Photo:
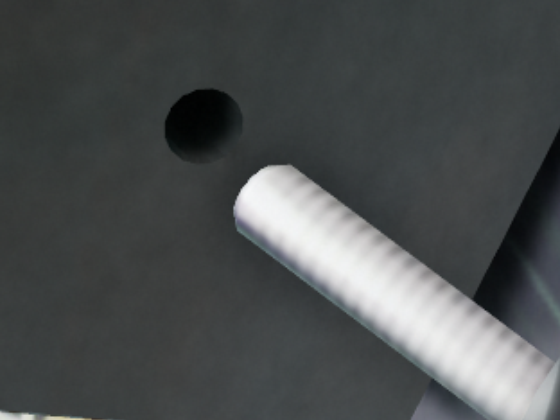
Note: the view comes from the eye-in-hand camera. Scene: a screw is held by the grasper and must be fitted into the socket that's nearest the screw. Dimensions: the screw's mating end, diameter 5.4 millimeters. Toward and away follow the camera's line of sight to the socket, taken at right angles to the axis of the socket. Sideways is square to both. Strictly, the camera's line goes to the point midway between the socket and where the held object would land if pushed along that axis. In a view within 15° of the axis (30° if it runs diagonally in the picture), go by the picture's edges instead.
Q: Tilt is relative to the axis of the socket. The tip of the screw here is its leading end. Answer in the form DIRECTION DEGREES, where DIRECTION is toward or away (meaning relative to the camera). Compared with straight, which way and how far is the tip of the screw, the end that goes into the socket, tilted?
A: toward 32
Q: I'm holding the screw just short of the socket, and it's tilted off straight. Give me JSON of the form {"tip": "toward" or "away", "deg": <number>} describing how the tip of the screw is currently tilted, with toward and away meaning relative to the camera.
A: {"tip": "toward", "deg": 32}
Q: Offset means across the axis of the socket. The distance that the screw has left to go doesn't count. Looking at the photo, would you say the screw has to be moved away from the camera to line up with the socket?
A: Yes
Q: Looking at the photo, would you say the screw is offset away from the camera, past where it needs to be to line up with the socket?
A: No
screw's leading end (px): (256, 191)
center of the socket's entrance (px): (204, 127)
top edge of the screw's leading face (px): (283, 159)
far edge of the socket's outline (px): (231, 151)
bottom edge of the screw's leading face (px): (229, 225)
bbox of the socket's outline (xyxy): [164, 88, 243, 164]
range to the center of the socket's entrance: 9.1 cm
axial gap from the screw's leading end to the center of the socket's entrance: 15.9 mm
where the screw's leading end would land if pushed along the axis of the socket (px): (161, 101)
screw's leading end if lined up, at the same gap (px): (301, 216)
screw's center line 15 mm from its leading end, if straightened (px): (372, 302)
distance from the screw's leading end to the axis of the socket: 4.0 mm
